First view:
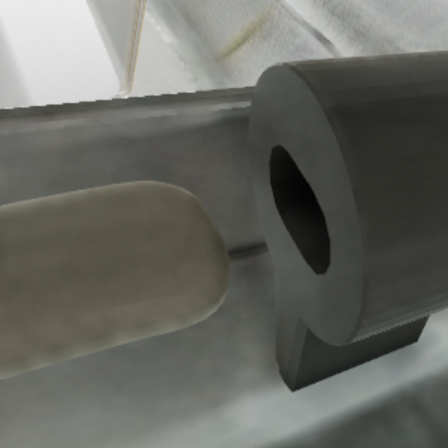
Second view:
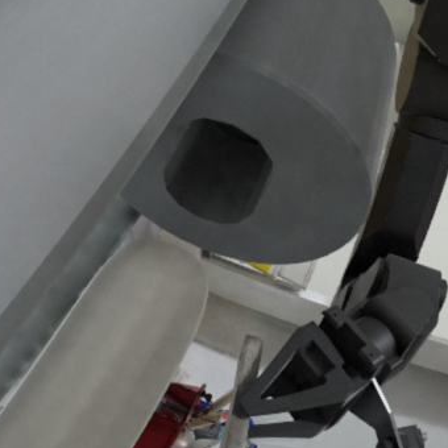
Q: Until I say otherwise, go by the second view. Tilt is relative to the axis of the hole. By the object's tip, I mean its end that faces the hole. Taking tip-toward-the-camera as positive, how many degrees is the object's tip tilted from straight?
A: 3 degrees
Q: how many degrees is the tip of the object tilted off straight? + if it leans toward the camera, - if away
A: +3°
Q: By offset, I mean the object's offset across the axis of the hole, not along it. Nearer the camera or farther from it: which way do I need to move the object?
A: Nearer the camera.
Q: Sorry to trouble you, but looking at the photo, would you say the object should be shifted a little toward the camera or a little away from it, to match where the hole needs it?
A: toward
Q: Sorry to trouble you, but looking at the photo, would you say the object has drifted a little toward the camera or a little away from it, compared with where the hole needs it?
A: away
